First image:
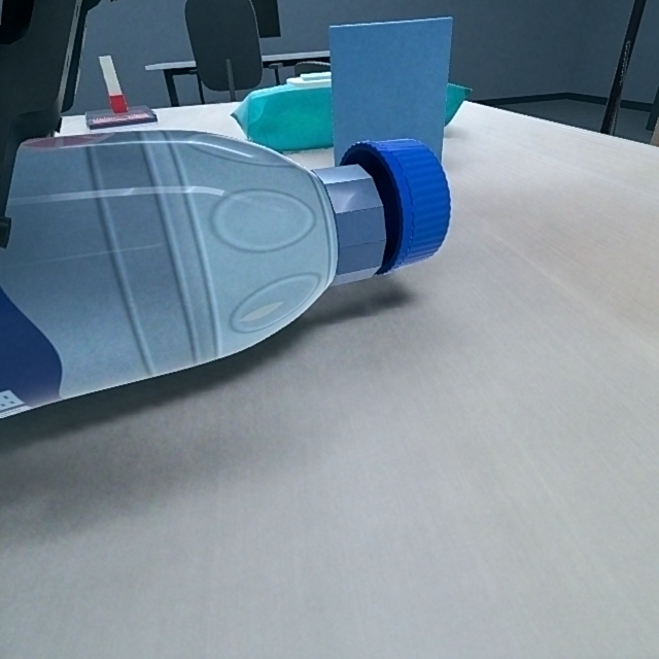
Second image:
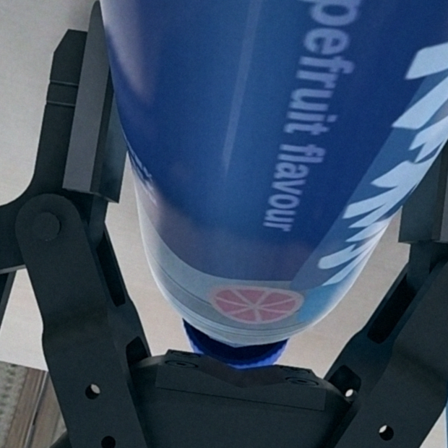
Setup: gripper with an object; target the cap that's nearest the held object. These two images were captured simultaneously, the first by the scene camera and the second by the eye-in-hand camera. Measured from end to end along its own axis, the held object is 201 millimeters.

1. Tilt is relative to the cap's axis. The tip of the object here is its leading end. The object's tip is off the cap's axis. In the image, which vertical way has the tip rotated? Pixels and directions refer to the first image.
Down
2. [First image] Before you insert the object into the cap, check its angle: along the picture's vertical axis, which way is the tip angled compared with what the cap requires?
Down
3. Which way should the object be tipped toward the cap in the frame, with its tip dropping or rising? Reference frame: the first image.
rising
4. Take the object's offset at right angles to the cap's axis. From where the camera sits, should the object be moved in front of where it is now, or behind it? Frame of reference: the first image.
in front
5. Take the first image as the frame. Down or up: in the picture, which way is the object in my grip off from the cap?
down
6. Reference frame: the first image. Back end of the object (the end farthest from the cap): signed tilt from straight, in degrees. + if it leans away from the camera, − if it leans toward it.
2.6°
